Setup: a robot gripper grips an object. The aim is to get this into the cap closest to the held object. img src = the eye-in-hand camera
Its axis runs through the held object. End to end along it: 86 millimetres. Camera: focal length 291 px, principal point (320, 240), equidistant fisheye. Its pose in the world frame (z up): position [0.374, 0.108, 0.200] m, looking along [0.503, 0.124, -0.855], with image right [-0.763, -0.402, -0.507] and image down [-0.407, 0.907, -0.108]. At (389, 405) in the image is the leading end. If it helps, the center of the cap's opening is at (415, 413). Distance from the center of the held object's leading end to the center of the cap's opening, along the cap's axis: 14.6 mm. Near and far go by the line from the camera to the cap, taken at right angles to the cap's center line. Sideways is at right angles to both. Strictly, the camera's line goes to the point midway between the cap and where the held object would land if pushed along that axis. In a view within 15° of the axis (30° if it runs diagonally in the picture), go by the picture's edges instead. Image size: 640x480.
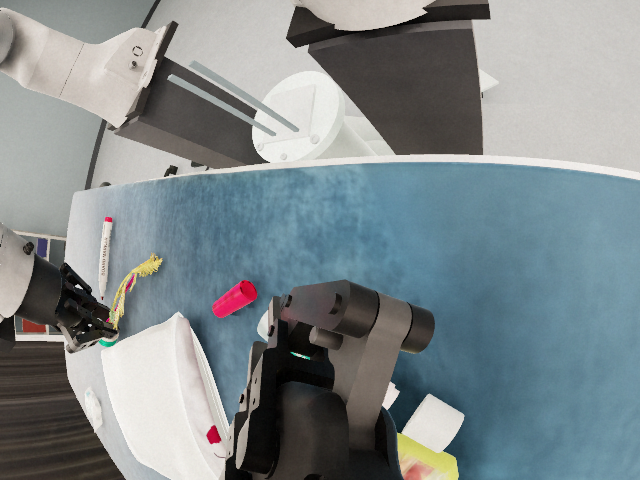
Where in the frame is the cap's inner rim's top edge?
(427, 395)
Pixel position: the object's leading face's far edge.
(388, 404)
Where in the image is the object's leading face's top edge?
(399, 391)
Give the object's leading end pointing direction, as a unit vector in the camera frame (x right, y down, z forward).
[0.77, 0.47, -0.43]
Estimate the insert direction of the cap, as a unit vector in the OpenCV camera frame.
[0.76, 0.41, -0.50]
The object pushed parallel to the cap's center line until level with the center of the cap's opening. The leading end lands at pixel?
(411, 419)
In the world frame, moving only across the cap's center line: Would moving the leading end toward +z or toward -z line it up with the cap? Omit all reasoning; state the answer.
-z
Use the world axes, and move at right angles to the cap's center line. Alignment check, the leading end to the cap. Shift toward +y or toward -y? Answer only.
-y
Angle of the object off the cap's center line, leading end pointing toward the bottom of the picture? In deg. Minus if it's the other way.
1.1
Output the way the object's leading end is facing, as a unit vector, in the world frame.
[-1.00, 0.07, -0.08]
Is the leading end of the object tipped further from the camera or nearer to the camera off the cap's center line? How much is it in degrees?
further, 5.7°
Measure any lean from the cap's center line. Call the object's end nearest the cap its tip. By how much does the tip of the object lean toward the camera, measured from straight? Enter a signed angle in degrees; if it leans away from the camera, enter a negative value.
-5.7°
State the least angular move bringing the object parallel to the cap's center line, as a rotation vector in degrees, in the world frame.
[0, 4, 4]
